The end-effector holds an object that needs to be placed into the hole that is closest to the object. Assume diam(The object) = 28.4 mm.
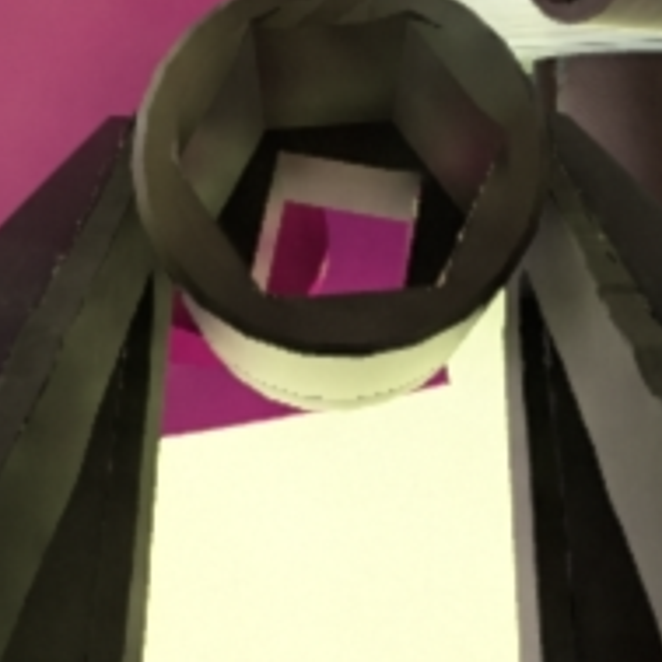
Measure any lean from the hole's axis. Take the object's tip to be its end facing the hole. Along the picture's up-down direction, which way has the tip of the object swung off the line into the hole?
Downward

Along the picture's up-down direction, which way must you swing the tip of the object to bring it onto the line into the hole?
Upward

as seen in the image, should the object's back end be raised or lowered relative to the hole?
it should be lowered.

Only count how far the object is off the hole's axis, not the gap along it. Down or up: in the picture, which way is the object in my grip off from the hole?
down

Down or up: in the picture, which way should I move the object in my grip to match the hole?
up

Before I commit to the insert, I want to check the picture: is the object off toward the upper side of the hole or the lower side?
It's off toward the lower side in the picture.

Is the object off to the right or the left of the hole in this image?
The right

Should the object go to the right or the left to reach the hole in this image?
The left
